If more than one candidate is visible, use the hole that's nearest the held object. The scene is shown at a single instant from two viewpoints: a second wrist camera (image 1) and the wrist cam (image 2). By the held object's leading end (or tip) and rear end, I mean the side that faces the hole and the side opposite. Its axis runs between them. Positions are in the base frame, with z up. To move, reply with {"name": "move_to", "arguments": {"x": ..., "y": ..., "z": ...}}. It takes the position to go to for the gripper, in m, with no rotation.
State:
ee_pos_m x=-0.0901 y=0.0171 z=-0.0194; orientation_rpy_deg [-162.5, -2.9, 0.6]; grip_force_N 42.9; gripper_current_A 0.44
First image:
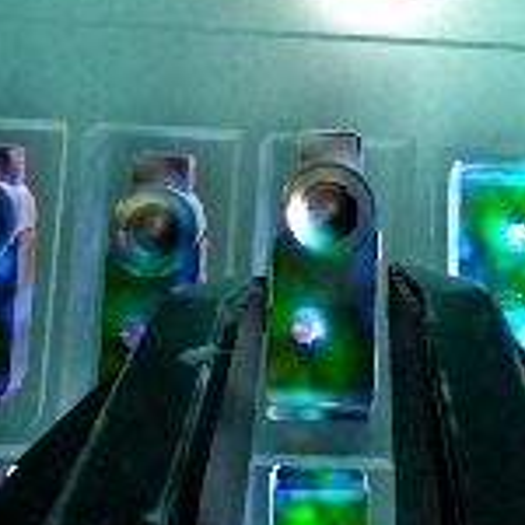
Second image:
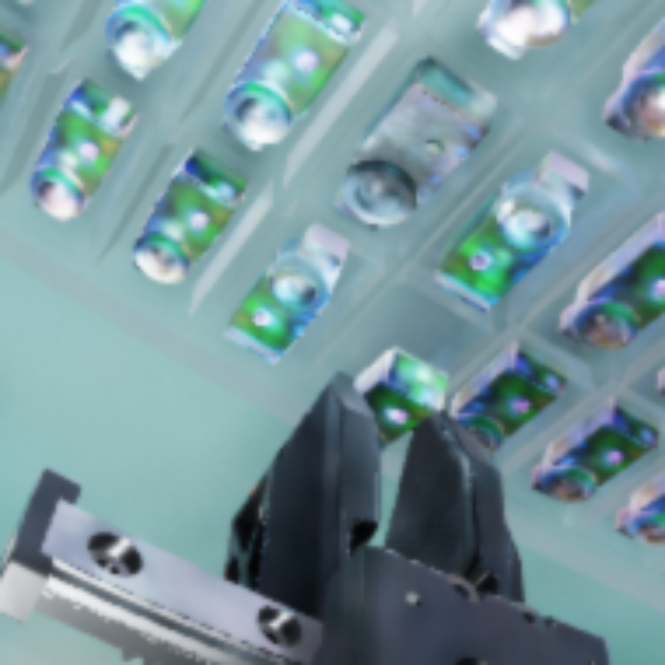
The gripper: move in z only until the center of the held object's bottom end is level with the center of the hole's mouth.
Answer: {"name": "move_to", "arguments": {"x": -0.0901, "y": 0.0171, "z": -0.0244}}
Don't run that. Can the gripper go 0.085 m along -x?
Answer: {"name": "move_to", "arguments": {"x": -0.1751, "y": 0.0171, "z": -0.0194}}
